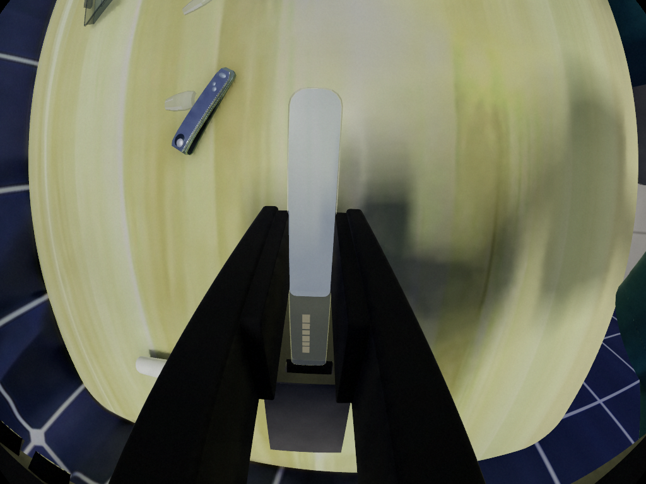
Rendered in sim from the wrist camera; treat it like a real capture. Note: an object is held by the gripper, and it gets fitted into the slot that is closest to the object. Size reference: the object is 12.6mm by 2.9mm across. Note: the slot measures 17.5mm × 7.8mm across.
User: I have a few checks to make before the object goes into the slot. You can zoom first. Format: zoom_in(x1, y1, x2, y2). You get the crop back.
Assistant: zoom_in(220, 240, 380, 400)
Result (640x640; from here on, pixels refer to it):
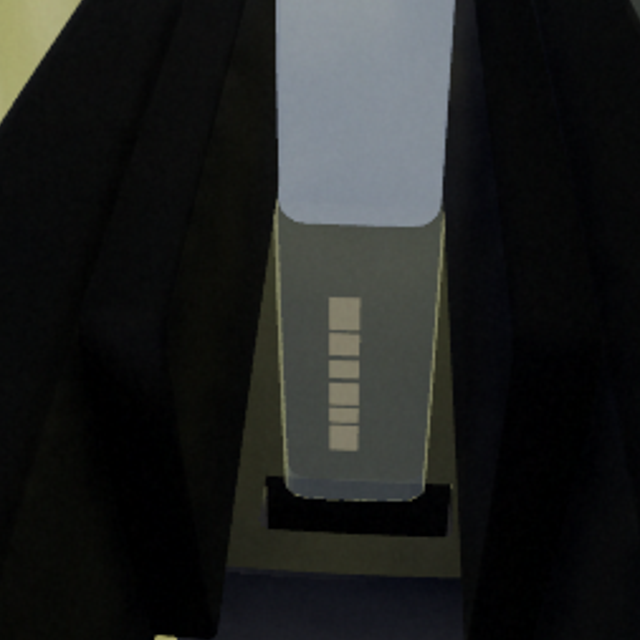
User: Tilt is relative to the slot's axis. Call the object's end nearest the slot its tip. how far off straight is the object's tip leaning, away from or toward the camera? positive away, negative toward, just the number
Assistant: +11°
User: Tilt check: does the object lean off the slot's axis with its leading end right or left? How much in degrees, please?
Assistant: right, 1°
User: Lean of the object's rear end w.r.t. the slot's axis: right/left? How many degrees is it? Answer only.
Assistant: left, 1°
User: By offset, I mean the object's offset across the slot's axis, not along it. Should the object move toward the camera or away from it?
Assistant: toward
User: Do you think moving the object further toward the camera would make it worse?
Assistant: No
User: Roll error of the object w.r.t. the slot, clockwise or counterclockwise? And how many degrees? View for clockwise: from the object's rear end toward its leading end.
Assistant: counterclockwise, 1°
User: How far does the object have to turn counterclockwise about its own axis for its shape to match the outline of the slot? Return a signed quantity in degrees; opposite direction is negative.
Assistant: -1
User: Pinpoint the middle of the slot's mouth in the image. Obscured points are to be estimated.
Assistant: (357,507)
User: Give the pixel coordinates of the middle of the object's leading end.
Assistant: (355,490)
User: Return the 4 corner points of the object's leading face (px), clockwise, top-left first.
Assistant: (289,476), (422,481), (422,503), (286,499)
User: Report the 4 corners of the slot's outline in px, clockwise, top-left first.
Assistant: (266,475), (451,484), (454,537), (257,528)
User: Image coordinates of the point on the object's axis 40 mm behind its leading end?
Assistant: (361,127)
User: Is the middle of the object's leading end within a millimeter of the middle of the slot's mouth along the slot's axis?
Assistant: yes
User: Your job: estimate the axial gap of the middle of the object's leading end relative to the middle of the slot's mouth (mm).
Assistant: 1 mm
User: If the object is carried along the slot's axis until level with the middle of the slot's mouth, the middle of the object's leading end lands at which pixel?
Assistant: (354,496)
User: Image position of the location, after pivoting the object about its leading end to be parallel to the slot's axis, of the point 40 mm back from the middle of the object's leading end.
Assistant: (371,84)
